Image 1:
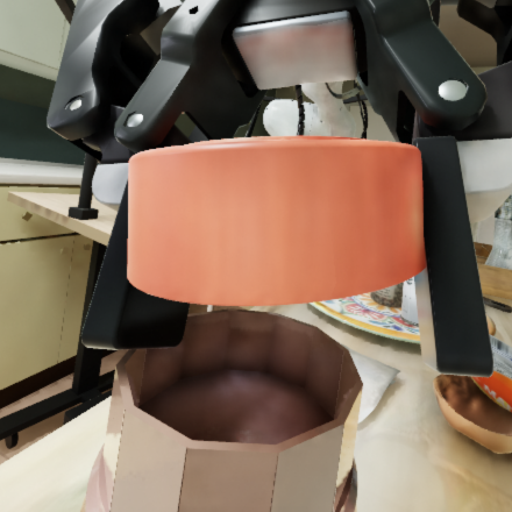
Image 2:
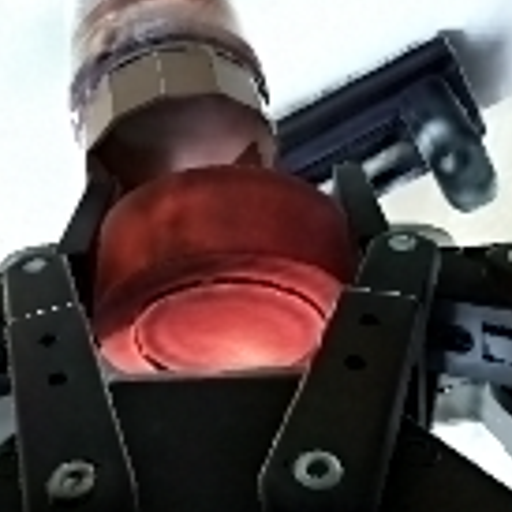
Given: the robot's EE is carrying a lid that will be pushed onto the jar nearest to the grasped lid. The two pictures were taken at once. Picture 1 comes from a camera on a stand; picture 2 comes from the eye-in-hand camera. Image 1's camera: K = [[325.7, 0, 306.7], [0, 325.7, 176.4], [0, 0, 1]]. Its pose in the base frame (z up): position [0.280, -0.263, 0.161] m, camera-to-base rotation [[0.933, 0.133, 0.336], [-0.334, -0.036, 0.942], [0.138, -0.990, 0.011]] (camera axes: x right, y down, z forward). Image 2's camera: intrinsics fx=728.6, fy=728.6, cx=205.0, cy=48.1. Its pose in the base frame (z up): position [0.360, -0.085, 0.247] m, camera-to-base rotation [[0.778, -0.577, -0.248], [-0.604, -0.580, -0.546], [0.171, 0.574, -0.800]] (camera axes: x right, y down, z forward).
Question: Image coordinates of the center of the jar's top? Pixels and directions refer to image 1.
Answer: (246, 356)
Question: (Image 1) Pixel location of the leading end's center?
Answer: (283, 253)
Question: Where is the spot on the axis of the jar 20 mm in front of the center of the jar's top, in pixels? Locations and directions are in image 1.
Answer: (260, 263)
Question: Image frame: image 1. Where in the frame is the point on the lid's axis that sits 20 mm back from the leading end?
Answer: (279, 154)
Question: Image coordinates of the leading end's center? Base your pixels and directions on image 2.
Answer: (225, 249)
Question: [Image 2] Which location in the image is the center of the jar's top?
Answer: (183, 169)
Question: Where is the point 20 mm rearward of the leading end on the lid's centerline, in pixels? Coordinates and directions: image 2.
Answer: (228, 335)
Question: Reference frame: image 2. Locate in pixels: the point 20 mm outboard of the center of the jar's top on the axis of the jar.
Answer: (196, 234)
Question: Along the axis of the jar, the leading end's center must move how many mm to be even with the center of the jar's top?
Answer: 23.6 mm
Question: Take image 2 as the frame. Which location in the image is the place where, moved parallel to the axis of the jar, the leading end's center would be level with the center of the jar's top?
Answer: (206, 172)
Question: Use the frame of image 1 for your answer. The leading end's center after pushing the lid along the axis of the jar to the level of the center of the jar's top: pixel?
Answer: (267, 369)
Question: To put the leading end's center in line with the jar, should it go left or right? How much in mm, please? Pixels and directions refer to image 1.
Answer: left, 4.5 mm
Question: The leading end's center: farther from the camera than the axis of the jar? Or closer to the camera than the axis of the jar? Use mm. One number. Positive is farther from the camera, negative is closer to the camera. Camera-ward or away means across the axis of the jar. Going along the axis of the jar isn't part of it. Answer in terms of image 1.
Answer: -4.0
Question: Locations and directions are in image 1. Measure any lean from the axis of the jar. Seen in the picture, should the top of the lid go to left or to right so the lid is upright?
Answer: right
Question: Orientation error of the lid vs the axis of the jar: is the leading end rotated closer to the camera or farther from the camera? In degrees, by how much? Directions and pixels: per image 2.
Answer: closer, 2°
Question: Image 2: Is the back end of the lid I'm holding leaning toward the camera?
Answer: No.
